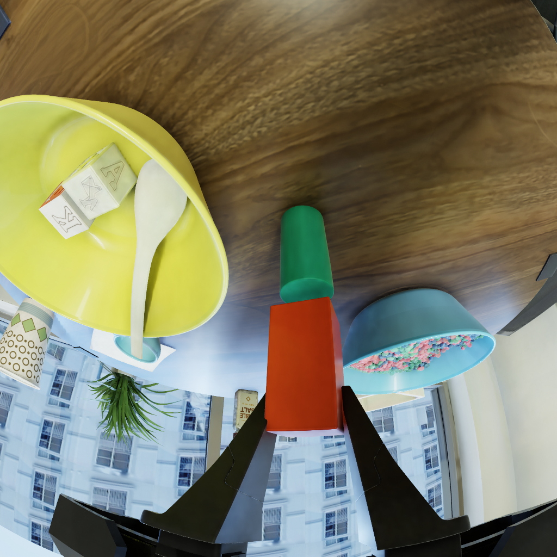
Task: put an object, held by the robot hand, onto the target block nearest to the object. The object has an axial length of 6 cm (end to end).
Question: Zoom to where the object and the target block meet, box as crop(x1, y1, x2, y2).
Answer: crop(160, 180, 440, 460)
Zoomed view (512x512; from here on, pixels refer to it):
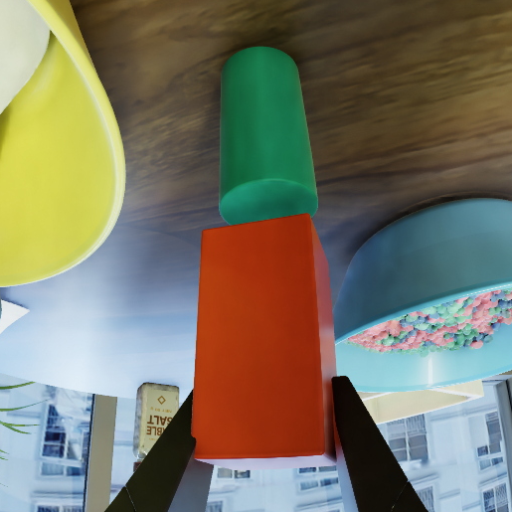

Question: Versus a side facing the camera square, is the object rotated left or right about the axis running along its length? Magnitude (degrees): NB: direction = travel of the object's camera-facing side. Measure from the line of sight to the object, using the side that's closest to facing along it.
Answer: left, 14°

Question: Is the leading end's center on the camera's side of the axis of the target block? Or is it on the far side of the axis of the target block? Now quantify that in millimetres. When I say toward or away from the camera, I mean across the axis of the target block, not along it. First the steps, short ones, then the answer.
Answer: Leading end at [268, 246], target block at [268, 209]
Gap along the axis ≈ 10.4 mm
Pushed straight on, it lands at [267, 215]
Its miss has a component of 6.0 px away from the camera
Scale that way ≈ 1.91 px/mm
Offset = 6.0 / 1.91 = 3.1 mm
Answer: far side, 3.1 mm

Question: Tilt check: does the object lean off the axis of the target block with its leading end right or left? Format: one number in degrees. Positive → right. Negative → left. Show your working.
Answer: Leading end at [268, 246]
50 mm back along its center line: [271, 426]
If it were straight, that would be at [273, 426]
The difference has a component of 1.7 px left
At about 4.2 px/mm, that's 1.7 / 4.2 = 0.4 mm
Its rear end leans asin(0.4 / 50) = 0° that way
Answer: 0

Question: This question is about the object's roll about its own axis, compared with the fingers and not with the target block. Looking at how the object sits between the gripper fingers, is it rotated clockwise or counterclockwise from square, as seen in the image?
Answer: Counterclockwise

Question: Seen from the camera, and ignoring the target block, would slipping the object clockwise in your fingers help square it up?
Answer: Yes

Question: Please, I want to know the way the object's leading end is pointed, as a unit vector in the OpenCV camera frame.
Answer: [0.03, -0.80, 0.60]
